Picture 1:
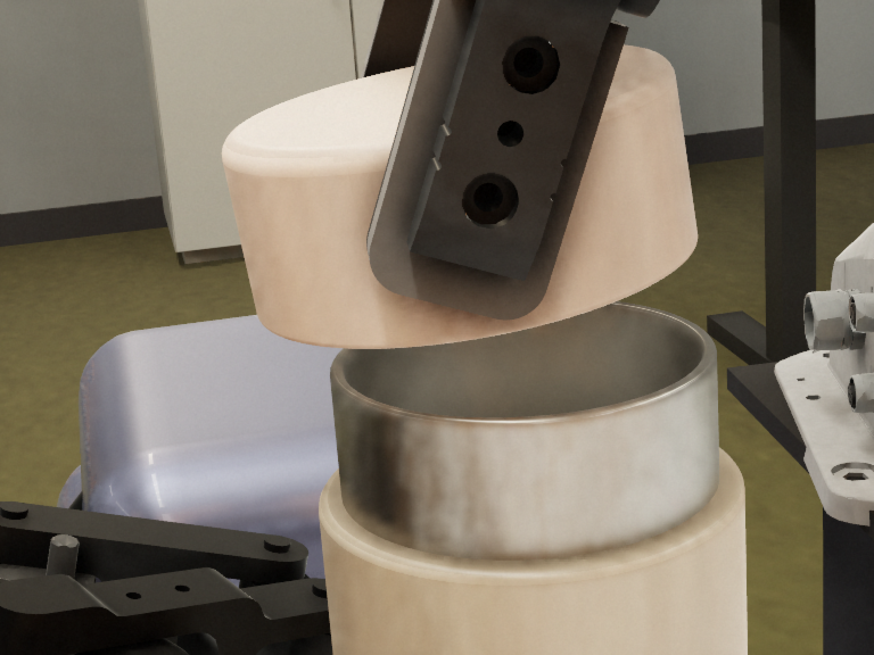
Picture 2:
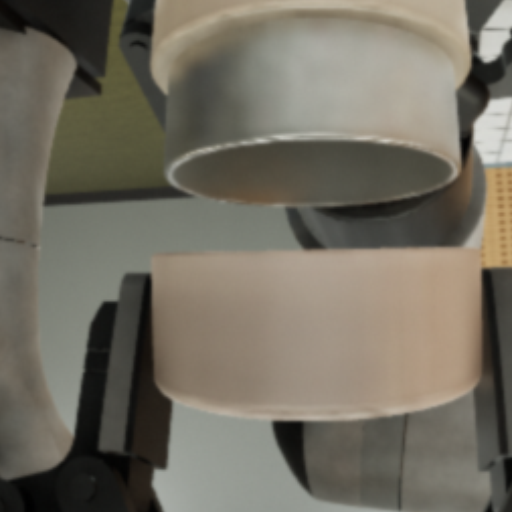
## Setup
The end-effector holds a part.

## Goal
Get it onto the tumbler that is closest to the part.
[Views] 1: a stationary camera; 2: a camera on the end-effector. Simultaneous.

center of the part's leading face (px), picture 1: [475, 271]
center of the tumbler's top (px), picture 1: [521, 352]
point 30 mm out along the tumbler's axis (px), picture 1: [509, 150]
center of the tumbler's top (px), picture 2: [312, 180]
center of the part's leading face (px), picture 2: [315, 251]
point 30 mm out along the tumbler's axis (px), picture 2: [315, 339]
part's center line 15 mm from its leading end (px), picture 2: [317, 327]
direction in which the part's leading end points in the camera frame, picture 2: [-0.02, -1.00, 0.09]
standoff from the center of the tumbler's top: 12.9 mm
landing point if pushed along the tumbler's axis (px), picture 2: [314, 187]
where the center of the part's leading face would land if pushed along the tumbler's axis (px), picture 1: [481, 355]

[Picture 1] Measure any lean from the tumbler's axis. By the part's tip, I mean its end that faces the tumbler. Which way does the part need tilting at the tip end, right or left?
Left

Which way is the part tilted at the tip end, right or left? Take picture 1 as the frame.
Right

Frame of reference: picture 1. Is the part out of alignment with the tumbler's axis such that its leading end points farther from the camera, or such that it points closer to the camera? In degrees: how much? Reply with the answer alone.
0°

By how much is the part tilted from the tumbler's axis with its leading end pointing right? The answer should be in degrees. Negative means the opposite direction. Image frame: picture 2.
0
